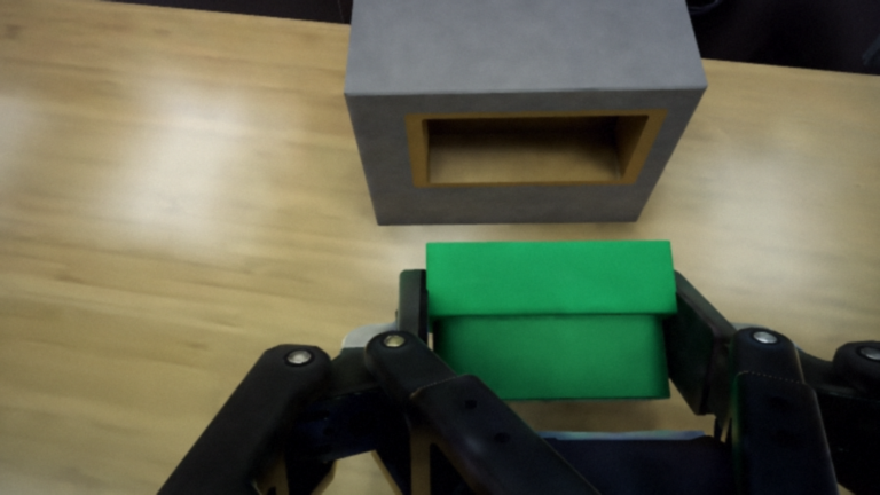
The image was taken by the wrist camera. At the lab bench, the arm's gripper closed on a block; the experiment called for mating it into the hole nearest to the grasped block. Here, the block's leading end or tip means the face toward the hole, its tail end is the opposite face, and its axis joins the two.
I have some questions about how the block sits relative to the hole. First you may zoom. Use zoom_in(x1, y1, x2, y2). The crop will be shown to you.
zoom_in(360, 10, 810, 460)
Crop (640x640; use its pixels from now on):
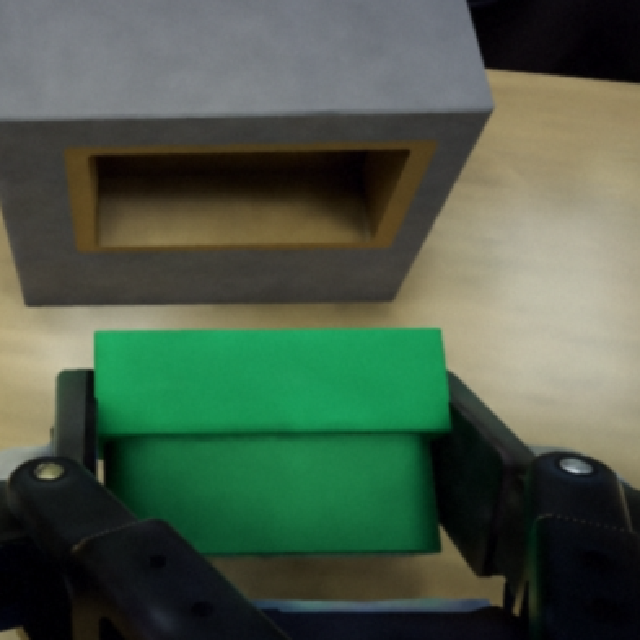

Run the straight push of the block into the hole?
No. Swing the block's tail end 11° to the near side, pivoting on its leading end. Roll it 3° counterclockwise, as seen from its tail end. Then guide it straight in.

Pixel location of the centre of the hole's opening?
[240, 202]

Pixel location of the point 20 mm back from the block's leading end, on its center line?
[260, 453]

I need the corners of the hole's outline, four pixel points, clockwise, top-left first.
[87, 155], [411, 149], [372, 242], [96, 246]

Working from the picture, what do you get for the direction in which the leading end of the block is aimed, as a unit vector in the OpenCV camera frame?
[-0.01, -0.96, 0.28]

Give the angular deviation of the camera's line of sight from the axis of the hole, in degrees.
54

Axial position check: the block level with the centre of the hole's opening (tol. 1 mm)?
No

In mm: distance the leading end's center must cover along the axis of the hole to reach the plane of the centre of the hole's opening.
36.4 mm

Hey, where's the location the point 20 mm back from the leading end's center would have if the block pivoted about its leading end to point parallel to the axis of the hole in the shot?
[261, 448]

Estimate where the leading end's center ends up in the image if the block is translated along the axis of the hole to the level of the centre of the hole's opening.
[241, 201]
